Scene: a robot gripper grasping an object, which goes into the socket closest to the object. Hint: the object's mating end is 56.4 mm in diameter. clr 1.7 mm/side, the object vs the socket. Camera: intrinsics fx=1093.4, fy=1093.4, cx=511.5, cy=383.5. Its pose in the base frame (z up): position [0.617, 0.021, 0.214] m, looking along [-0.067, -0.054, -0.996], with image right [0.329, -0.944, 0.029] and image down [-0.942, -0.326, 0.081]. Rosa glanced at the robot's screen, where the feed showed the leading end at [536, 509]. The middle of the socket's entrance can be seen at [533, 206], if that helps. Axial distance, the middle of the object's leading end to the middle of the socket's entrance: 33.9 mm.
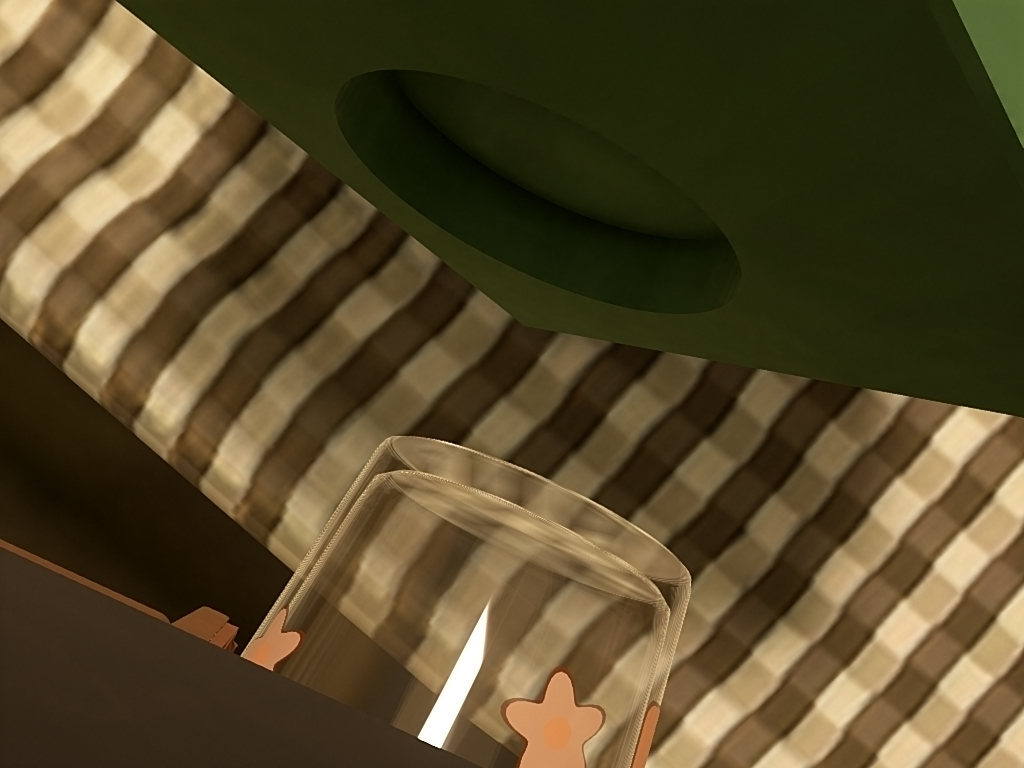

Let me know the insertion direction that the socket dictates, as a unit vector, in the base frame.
[0.96, -0.11, -0.26]
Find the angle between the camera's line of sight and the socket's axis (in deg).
70°
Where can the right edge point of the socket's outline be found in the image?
[732, 299]
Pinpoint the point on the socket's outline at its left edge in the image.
[335, 114]
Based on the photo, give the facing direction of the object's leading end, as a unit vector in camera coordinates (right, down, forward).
[0.41, -0.87, 0.28]
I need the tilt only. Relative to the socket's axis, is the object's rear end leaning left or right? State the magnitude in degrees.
0°
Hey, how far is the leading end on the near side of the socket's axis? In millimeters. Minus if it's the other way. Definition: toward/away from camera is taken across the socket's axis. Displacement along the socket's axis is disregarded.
-32
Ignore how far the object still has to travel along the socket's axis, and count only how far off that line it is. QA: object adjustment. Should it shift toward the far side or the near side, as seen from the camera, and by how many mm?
Near side, 32 mm
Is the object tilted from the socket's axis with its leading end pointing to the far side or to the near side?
far side
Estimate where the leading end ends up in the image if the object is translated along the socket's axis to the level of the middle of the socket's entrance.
[620, 322]
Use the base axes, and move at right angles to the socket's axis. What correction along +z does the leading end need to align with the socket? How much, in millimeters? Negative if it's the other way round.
30
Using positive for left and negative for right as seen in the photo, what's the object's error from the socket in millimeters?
-19 mm
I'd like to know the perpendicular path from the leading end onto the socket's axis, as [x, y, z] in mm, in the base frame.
[10.4, 20.5, 29.7]
